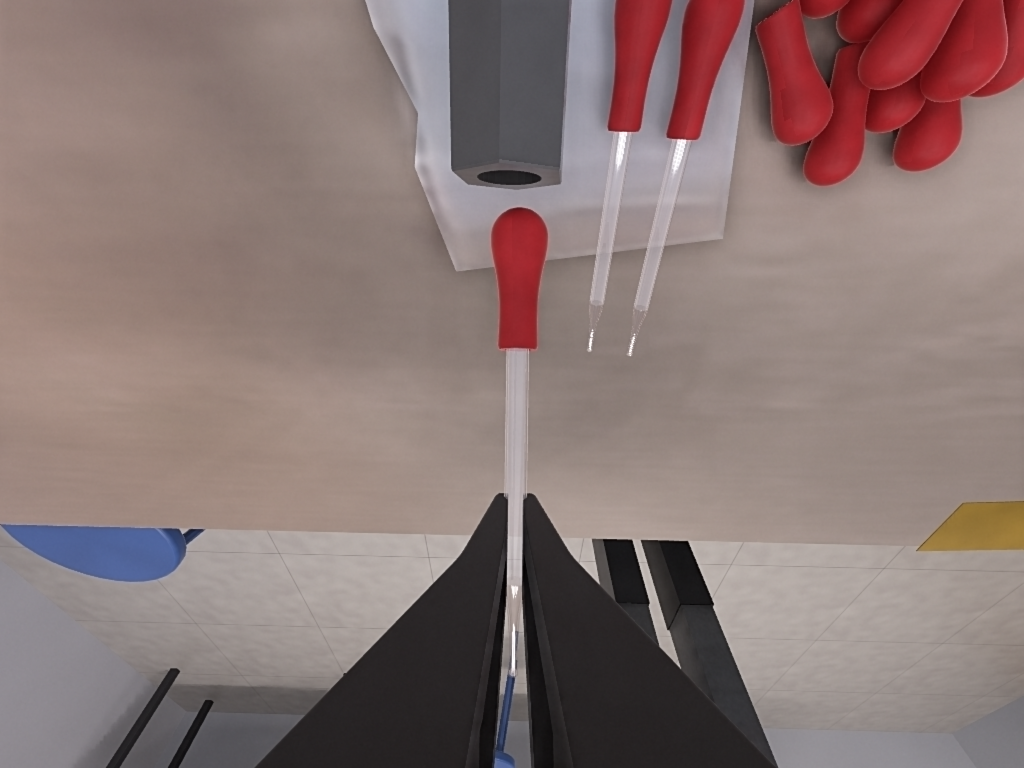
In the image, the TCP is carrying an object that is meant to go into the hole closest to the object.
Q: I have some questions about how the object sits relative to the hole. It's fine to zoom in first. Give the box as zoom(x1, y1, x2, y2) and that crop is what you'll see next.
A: zoom(260, 130, 600, 470)
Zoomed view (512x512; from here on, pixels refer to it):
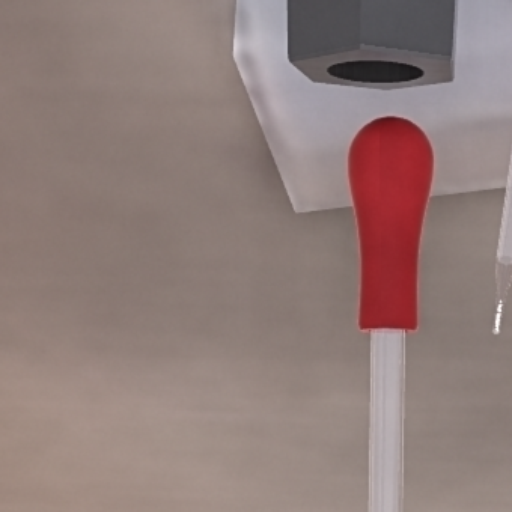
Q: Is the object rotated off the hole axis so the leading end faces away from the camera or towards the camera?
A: away
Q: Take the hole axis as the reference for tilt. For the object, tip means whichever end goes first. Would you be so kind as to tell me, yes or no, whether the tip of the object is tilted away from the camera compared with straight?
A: Yes
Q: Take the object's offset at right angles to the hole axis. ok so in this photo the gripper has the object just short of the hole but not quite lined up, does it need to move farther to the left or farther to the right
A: farther to the left
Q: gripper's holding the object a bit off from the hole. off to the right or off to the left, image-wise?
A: to the right
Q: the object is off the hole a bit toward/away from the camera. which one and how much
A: away, 6 mm
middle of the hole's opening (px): (375, 72)
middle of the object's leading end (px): (391, 121)
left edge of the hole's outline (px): (326, 71)
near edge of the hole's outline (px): (375, 60)
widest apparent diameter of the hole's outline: 98 px
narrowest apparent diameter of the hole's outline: 22 px
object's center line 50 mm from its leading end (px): (386, 401)
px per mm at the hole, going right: 6.0
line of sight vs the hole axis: 78°
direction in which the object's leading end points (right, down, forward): [0.02, -1.00, 0.02]
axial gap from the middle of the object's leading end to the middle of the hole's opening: 6 mm
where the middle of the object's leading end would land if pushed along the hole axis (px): (392, 80)
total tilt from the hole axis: 18°
